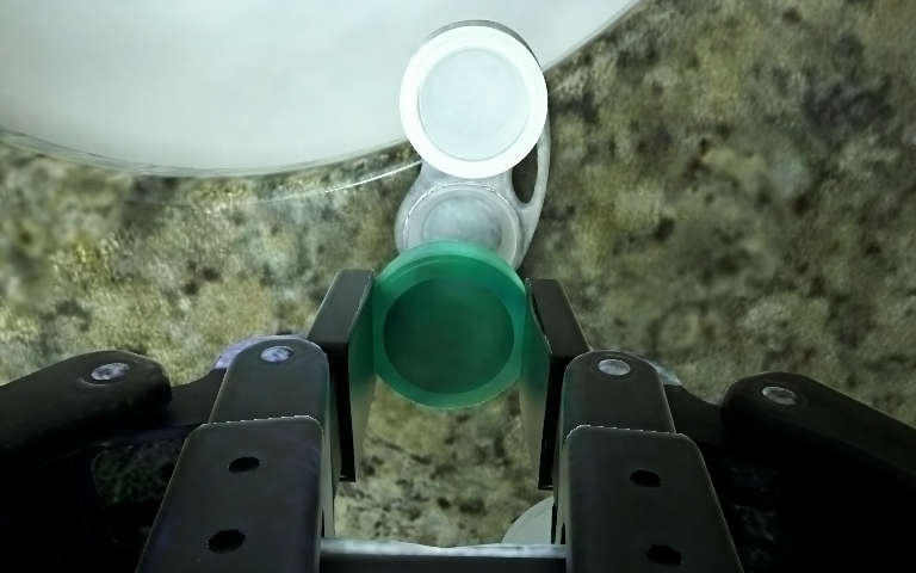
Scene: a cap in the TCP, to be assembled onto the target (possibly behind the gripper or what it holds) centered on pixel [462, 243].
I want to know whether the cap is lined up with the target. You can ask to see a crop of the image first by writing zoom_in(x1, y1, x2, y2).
zoom_in(350, 80, 730, 460)
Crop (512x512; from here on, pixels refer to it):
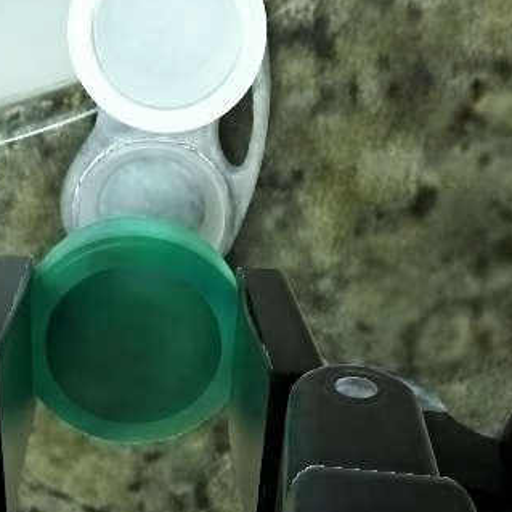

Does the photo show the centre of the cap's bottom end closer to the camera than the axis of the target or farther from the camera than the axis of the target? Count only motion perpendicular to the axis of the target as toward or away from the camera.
Farther

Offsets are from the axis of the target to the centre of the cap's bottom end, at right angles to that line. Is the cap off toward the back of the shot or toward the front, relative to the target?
Toward the back

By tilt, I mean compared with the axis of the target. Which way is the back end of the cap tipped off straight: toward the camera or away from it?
The back end is tipped away from the camera.

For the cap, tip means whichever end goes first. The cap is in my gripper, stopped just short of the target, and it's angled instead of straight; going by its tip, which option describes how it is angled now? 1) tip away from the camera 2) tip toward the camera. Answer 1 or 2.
2
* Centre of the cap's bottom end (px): (133, 318)
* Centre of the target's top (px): (151, 220)
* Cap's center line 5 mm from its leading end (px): (133, 333)
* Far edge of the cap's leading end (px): (128, 411)
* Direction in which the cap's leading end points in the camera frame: [0.00, -0.39, 0.92]
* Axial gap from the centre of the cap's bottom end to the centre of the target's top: 28.2 mm
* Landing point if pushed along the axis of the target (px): (138, 254)
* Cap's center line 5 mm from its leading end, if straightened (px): (132, 332)
